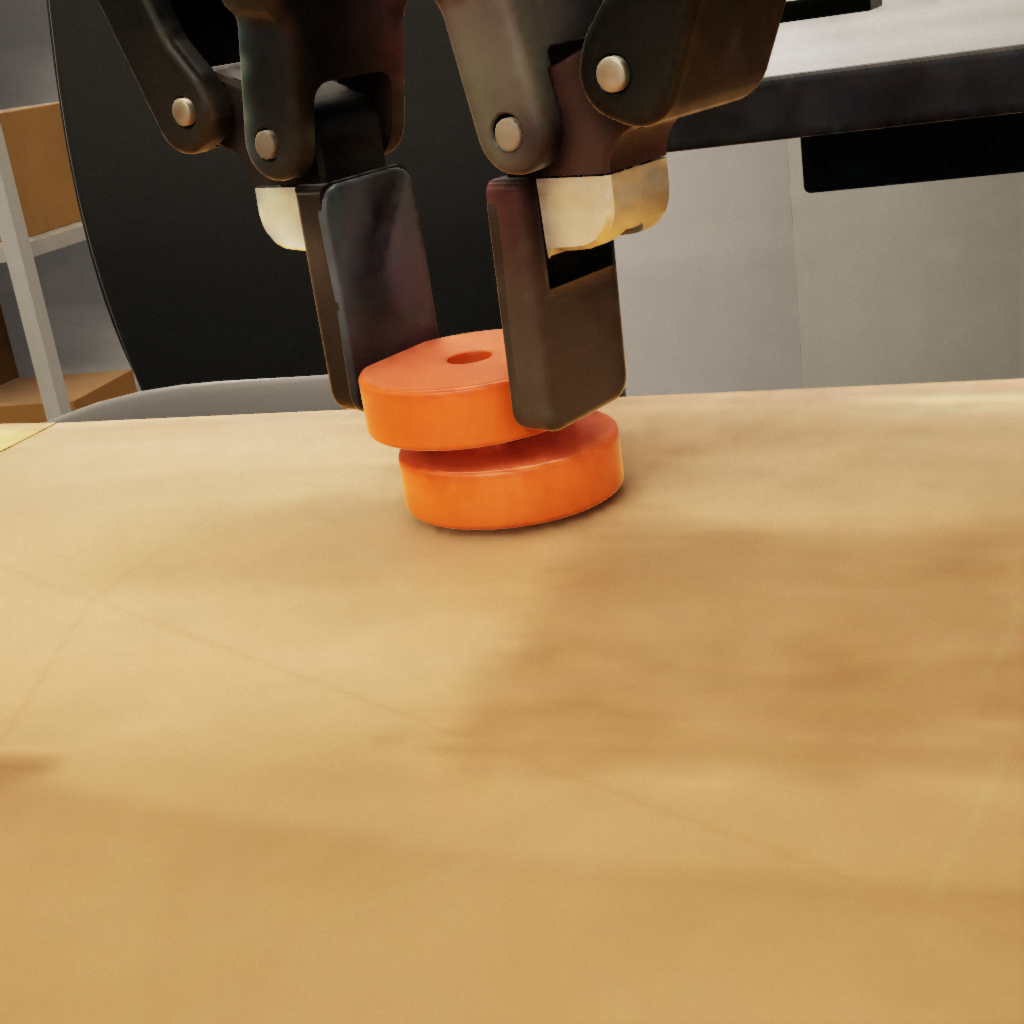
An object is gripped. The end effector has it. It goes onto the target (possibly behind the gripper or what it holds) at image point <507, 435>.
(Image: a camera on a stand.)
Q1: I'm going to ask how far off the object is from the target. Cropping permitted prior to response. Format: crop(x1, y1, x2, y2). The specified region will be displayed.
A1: crop(330, 180, 830, 680)
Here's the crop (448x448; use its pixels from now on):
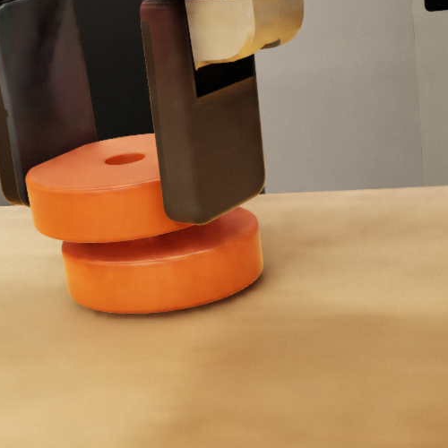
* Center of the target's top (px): (159, 229)
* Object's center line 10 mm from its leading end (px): (125, 159)
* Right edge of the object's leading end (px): (233, 196)
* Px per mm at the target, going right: 5.4
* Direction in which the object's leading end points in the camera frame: [0.14, 0.93, 0.35]
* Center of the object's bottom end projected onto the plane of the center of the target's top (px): (137, 234)
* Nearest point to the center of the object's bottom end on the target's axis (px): (155, 206)
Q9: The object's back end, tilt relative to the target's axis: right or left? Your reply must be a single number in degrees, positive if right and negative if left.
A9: -1
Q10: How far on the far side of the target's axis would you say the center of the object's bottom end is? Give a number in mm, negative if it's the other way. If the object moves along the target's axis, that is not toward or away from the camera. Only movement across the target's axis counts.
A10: -1
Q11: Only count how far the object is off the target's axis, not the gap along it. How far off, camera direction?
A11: 1 mm too close to the camera.
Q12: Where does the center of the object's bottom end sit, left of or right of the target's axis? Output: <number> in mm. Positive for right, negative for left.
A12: -4
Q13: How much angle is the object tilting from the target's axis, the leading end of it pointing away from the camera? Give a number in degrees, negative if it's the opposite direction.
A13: 1
